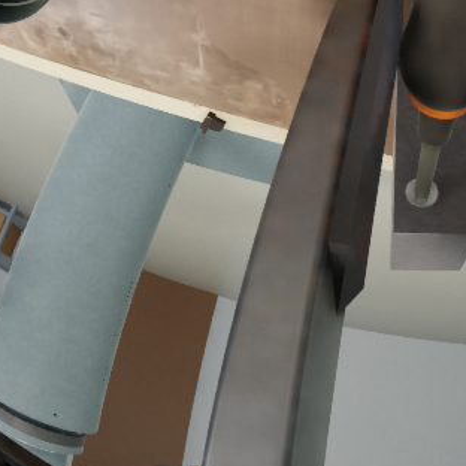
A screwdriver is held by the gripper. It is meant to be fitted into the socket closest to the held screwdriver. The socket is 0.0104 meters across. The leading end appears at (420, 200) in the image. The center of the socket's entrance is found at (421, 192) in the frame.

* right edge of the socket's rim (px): (437, 194)
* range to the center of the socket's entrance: 15.4 cm
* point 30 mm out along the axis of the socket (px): (431, 143)
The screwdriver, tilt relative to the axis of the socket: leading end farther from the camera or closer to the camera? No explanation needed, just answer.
farther
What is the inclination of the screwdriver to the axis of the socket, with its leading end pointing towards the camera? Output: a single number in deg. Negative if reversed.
-5.1
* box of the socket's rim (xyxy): [406, 178, 437, 205]
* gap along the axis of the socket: 0.2 mm
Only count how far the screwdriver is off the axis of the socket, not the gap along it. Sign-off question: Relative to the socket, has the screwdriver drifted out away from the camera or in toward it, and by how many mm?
In toward the camera, 3.5 mm
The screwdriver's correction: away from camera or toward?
Away from the camera.
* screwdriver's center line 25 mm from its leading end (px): (426, 169)
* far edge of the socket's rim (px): (424, 179)
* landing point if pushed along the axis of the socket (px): (420, 201)
